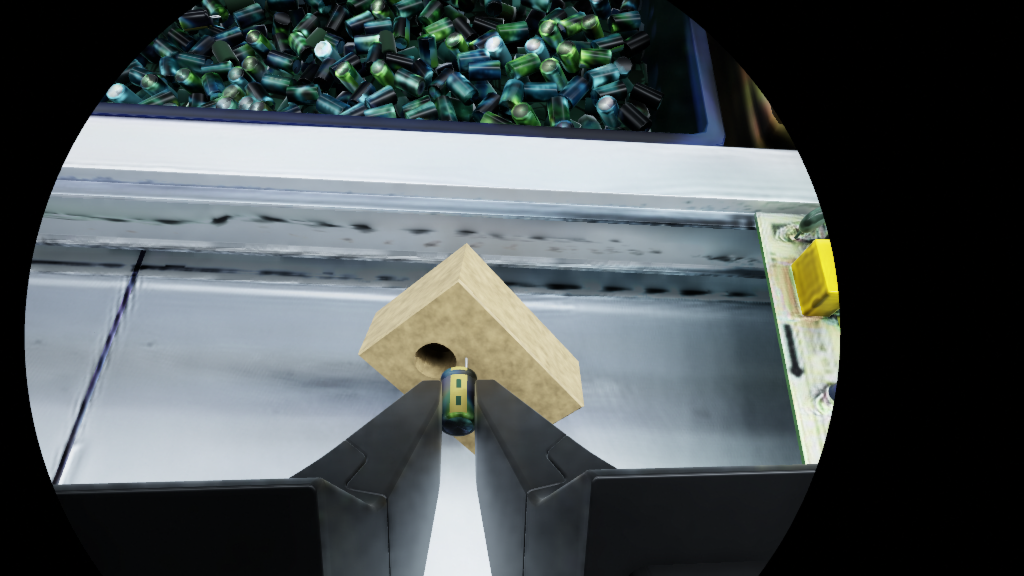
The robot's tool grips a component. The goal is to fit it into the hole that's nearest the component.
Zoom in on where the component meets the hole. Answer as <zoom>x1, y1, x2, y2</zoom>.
<zoom>390, 290, 540, 440</zoom>
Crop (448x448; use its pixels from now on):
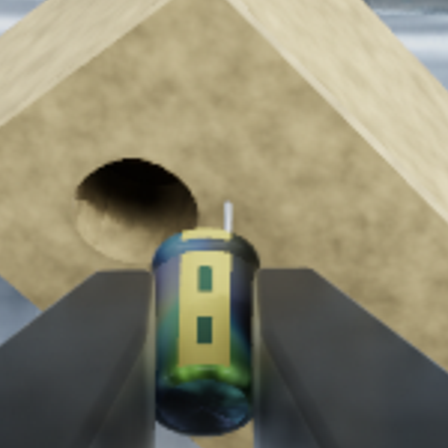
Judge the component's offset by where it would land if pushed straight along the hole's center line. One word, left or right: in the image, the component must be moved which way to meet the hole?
left
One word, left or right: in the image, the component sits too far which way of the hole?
right
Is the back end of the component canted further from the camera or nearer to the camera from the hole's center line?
Further
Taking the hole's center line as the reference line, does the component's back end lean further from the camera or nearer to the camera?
Further
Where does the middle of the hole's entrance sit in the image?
[135, 211]
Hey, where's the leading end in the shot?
[206, 219]
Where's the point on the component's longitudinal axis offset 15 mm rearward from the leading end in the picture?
[204, 379]
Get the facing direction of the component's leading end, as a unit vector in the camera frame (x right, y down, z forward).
[-0.06, -0.66, 0.75]
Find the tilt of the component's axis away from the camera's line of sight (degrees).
49 degrees
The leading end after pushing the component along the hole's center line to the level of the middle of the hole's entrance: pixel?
[207, 215]
